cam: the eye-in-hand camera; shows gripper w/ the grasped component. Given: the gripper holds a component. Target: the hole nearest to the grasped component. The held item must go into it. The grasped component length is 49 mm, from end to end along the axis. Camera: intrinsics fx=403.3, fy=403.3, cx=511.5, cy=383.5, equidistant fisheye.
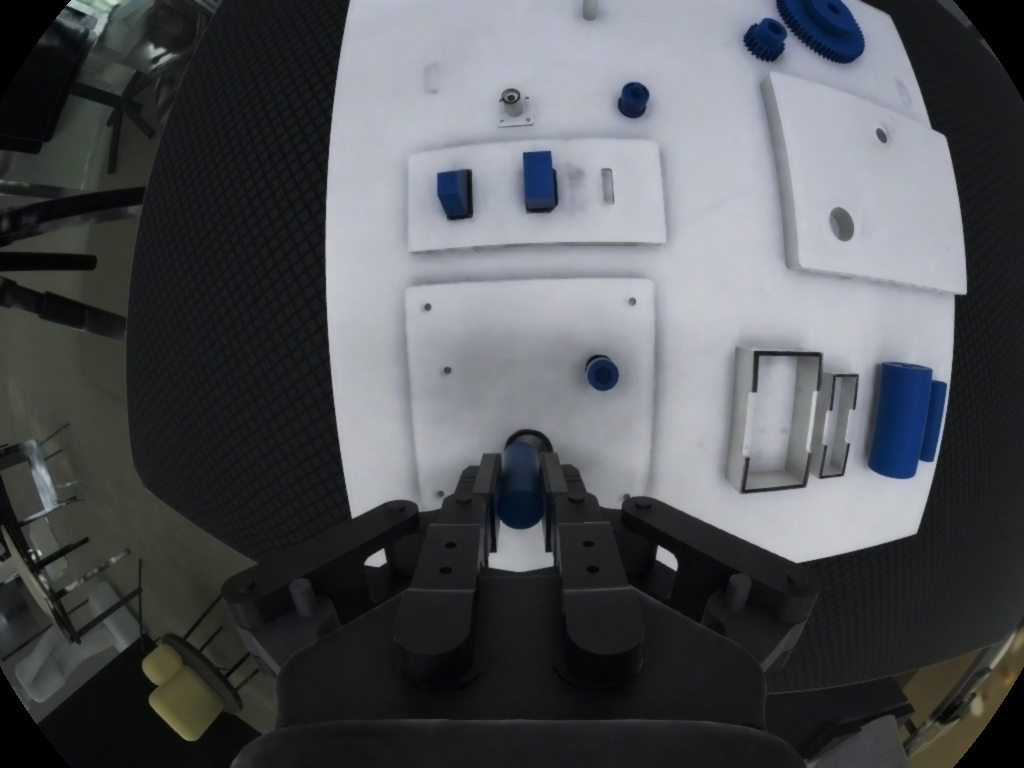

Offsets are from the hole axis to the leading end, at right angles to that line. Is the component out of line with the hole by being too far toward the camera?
No
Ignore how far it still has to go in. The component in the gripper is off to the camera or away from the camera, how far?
Away from the camera, 1.6 mm.
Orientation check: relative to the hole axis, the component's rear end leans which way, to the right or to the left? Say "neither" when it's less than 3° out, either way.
Right
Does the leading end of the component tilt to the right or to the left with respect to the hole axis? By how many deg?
Left, 6°
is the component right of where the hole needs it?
no
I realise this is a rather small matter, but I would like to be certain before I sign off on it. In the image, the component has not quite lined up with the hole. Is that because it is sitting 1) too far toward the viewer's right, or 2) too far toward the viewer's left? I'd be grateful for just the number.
2
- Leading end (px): (520, 457)
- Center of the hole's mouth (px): (528, 452)
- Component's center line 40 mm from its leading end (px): (520, 498)
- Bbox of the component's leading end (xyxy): [503, 441, 537, 473]
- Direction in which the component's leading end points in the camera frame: [0.02, -0.19, 0.98]
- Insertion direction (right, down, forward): [0.12, -0.17, 0.98]
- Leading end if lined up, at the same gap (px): (527, 455)
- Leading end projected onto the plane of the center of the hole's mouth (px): (521, 454)
